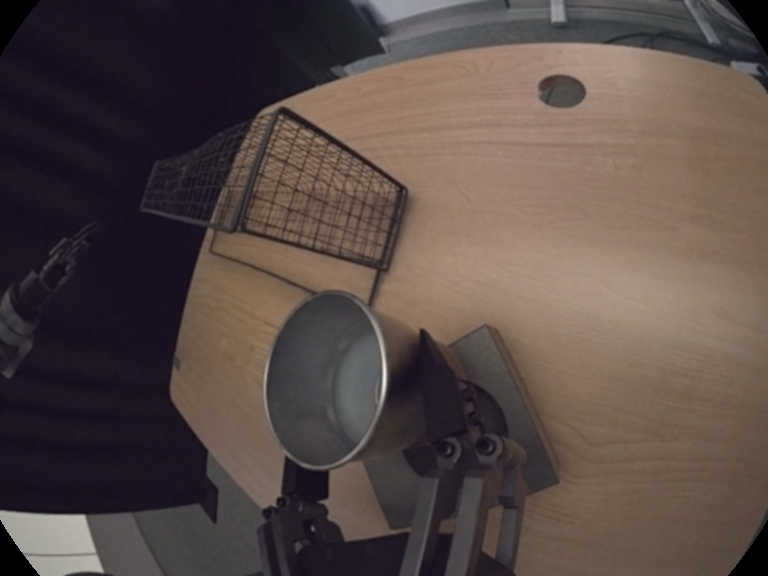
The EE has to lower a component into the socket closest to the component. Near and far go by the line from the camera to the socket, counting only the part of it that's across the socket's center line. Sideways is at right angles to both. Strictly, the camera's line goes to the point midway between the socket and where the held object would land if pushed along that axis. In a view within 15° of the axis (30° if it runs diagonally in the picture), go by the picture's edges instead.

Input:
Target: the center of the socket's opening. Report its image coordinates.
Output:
(450, 435)
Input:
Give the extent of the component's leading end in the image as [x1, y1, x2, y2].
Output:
[373, 338, 467, 445]
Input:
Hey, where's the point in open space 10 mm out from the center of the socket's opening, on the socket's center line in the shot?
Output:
(444, 439)
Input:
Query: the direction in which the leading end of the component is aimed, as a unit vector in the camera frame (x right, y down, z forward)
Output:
[0.60, 0.32, 0.73]
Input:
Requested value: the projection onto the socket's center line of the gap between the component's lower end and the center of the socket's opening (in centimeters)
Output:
0.68
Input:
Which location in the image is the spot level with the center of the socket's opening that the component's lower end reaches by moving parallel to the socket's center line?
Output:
(421, 390)
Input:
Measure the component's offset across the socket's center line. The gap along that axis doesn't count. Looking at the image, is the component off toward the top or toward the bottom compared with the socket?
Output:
It's off toward the top of the image.
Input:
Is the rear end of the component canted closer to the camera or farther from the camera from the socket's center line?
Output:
farther
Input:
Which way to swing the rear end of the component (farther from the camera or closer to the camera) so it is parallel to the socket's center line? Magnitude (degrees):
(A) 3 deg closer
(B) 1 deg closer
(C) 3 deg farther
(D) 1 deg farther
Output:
A
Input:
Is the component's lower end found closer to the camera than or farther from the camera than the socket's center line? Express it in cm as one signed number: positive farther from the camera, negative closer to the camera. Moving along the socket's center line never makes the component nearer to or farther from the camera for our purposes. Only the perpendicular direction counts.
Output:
0.79
